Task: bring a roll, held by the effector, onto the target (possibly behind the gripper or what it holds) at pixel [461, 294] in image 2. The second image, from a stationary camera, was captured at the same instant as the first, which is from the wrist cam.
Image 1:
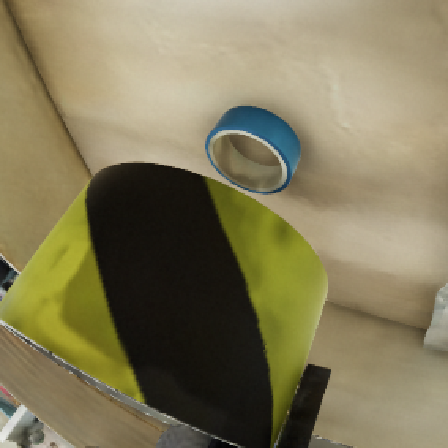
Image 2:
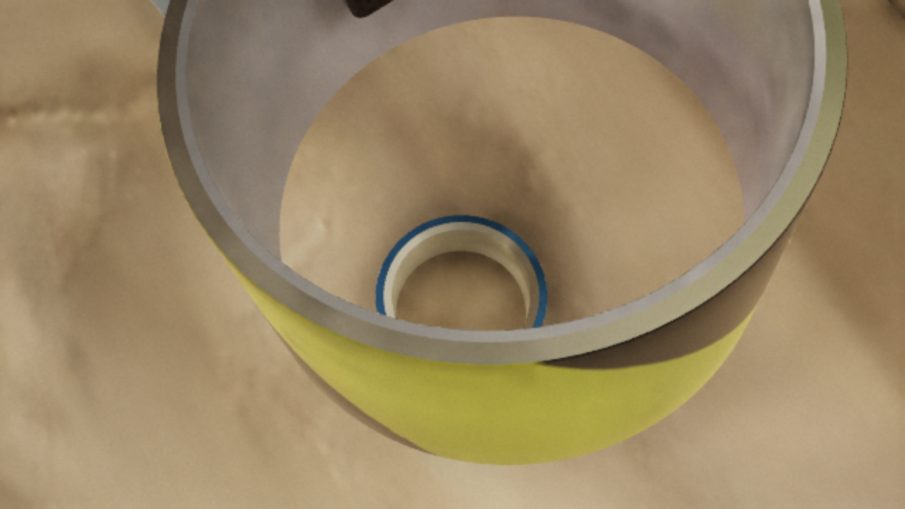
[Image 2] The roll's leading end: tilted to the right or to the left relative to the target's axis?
Right
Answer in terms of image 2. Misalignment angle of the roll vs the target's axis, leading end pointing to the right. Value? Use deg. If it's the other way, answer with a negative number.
5
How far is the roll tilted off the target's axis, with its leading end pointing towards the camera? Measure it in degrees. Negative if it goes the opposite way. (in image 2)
3
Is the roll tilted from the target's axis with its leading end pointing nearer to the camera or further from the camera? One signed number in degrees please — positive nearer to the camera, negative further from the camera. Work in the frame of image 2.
3
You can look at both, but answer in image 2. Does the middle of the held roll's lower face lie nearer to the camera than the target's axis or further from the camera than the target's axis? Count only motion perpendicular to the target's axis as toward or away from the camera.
Further
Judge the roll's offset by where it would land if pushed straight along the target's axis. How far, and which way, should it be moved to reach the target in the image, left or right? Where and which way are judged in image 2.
7.4 mm left
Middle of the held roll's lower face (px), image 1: [199, 256]
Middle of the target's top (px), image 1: [246, 162]
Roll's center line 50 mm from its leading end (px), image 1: [127, 392]
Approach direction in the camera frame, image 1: [0.47, -0.67, 0.58]
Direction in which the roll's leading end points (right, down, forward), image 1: [0.40, -0.65, 0.64]
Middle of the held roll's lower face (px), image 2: [507, 211]
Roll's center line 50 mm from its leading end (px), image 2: [494, 45]
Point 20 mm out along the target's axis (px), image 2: [461, 261]
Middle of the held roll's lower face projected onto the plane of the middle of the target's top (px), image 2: [499, 280]
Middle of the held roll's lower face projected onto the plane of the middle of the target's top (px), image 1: [245, 176]
